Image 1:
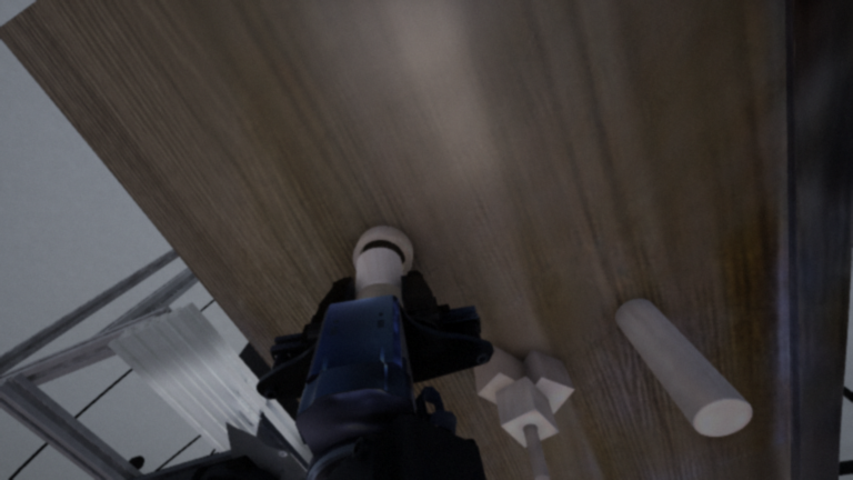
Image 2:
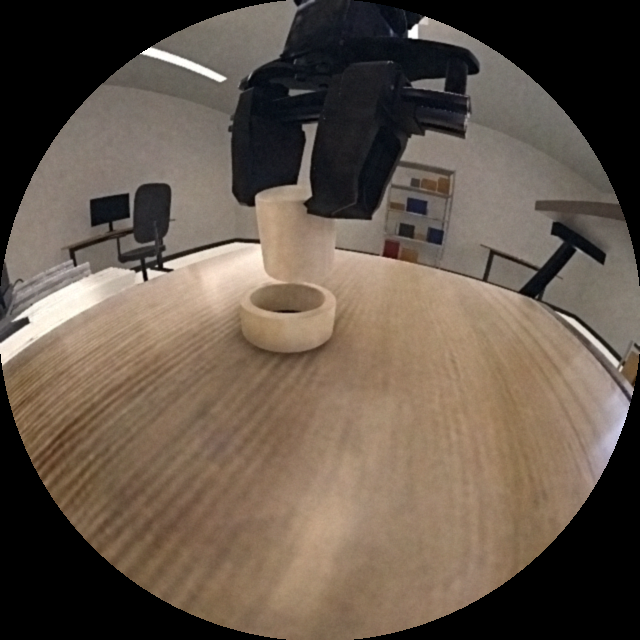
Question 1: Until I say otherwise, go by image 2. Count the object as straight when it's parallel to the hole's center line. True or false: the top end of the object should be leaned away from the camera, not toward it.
True
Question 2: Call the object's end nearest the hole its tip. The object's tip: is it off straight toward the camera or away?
Away, by 17°.
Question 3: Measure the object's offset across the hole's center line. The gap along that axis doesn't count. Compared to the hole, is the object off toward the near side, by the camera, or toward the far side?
Toward the far side, 3 mm.
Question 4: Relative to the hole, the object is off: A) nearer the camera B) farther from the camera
B
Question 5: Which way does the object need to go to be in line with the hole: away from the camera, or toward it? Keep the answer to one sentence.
It needs to go toward the camera.
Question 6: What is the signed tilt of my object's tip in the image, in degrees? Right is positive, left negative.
5°
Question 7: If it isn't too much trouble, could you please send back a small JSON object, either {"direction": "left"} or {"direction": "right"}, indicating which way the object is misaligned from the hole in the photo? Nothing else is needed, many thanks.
{"direction": "right"}
